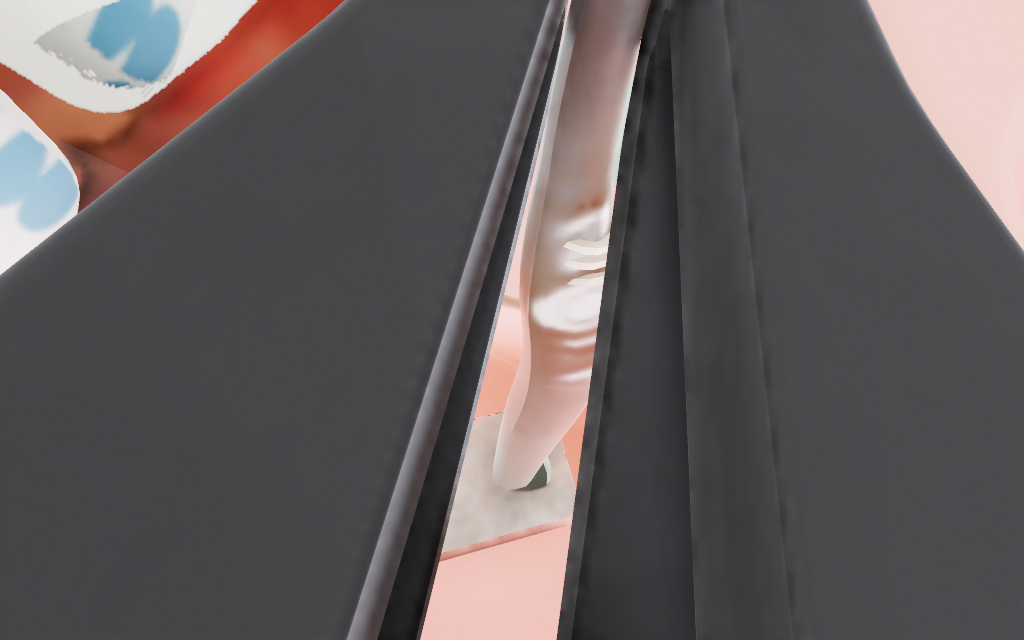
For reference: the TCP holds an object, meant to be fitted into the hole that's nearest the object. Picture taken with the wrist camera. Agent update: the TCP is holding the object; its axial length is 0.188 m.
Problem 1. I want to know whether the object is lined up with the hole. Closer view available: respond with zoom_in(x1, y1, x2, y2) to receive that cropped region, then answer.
zoom_in(430, 410, 570, 550)
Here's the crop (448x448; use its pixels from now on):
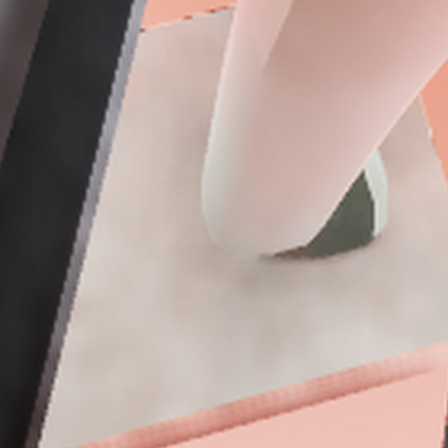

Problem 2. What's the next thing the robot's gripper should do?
Swing the object's back end 4° toward the bottom of the picture, pivoting on its lower end. Shift the object 3.2 mm right and 1.4 mm toward the top of the picture. Then slide it straight in.

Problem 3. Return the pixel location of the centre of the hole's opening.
[308, 190]

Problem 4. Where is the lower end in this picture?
[263, 200]

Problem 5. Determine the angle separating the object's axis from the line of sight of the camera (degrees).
12

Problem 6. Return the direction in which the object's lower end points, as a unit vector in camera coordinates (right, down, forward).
[-0.07, 0.36, 0.93]

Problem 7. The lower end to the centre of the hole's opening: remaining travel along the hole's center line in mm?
Can't tell exactly from nearly end-on: probably 1 to 22 mm. A side view would help.

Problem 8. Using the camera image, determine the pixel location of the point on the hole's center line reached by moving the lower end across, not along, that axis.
[312, 178]

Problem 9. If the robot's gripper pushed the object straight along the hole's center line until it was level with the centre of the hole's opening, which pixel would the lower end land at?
[259, 211]

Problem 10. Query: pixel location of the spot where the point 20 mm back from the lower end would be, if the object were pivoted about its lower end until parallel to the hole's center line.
[276, 154]

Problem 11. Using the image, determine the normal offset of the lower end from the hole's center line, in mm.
3.5
